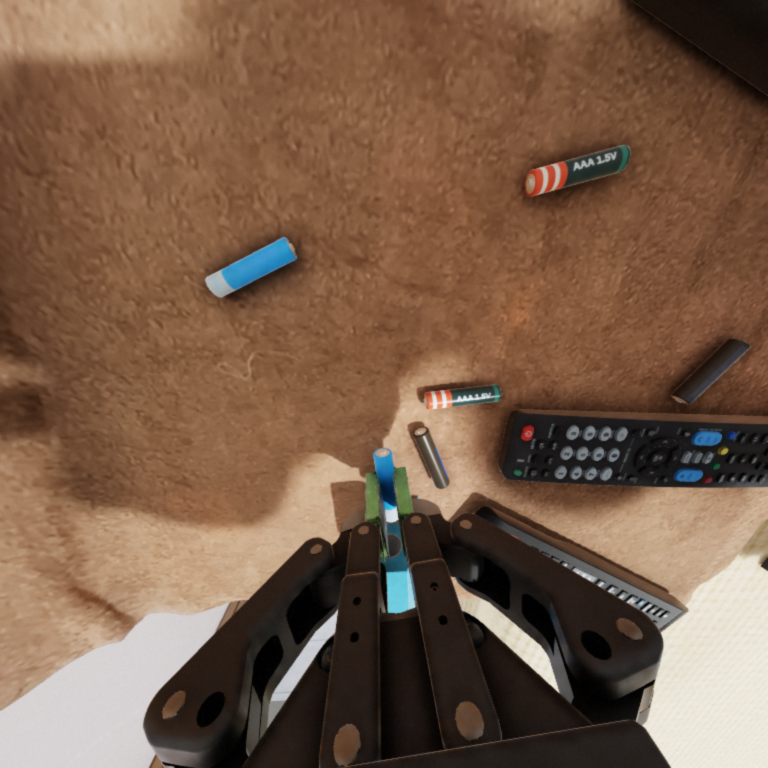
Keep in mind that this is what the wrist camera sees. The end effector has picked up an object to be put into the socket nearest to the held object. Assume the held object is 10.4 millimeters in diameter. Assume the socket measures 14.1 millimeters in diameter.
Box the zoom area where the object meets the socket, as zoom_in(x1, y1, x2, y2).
zoom_in(340, 450, 470, 580)
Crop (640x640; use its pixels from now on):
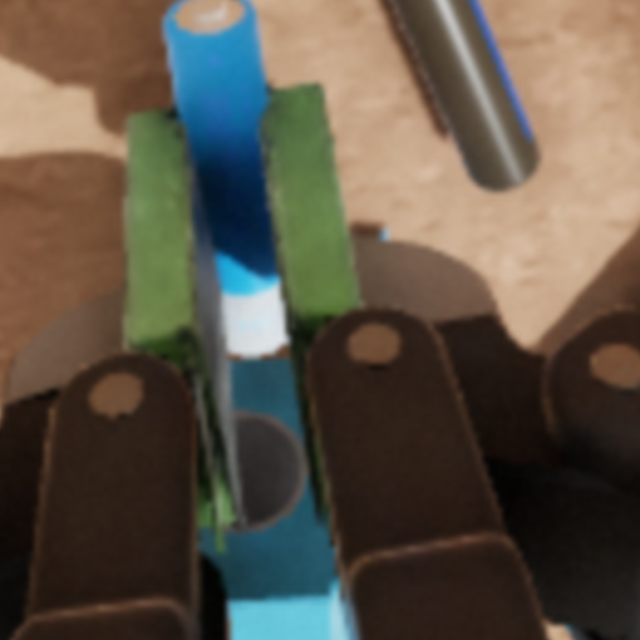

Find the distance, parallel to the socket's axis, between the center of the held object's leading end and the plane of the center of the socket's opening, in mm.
11 mm

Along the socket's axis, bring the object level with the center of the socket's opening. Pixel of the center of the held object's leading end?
x=259, y=392

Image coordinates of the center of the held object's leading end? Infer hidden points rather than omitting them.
x=255, y=324

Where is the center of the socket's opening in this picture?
x=239, y=469

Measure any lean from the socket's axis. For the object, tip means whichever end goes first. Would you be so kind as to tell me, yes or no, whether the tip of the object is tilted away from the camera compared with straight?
No

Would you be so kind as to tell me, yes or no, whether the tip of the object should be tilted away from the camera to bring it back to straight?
Yes

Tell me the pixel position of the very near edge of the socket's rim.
x=243, y=526

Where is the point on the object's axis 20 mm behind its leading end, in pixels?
x=235, y=186

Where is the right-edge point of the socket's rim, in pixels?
x=300, y=464

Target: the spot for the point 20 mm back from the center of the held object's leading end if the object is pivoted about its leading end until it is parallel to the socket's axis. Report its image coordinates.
x=246, y=189

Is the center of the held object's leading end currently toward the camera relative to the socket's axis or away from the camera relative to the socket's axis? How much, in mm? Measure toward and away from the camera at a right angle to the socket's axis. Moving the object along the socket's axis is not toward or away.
Away, 10 mm

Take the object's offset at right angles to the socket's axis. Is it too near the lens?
No

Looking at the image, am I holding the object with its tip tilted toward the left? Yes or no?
No

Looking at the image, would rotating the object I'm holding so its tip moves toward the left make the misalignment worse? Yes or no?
No

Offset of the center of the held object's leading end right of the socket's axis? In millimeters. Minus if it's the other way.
3

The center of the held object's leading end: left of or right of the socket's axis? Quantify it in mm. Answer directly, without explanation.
Right, 3 mm

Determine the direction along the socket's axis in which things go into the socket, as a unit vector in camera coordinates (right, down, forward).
[0.06, 0.94, 0.33]
